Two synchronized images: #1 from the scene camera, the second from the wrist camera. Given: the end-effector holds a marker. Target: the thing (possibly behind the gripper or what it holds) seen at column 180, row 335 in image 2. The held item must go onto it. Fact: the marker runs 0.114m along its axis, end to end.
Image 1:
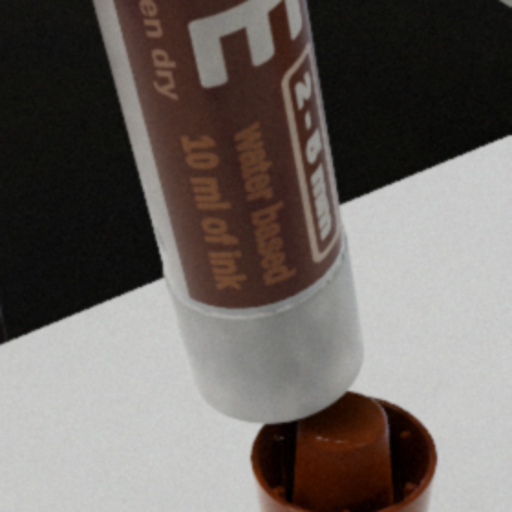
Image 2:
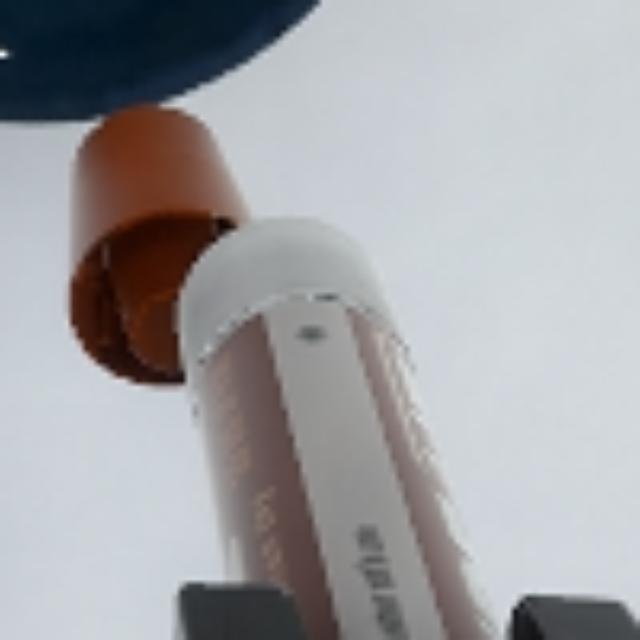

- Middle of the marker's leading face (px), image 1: [276, 359]
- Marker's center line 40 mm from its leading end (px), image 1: [212, 62]
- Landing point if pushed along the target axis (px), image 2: [277, 297]
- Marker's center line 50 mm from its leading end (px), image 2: [358, 613]
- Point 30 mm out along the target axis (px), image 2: [222, 544]

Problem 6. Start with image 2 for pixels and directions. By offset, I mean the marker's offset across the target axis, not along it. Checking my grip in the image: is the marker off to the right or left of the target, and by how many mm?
Right, 8.8 mm

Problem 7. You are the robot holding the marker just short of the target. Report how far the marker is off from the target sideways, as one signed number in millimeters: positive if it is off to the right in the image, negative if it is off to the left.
+8.8 mm

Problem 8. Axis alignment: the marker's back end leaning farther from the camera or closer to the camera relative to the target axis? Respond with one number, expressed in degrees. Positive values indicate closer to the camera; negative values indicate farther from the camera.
+8

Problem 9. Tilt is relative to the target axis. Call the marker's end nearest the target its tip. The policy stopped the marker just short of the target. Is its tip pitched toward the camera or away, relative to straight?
Its tip is pitched away from the camera.
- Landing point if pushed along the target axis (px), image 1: [277, 376]

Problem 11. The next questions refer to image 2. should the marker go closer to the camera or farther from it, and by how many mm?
farther from the camera, 1.5 mm

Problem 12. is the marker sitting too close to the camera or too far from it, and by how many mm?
too close to the camera, 1.5 mm
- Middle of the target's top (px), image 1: [342, 416]
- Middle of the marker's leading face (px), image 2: [281, 312]
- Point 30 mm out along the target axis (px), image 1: [341, 180]
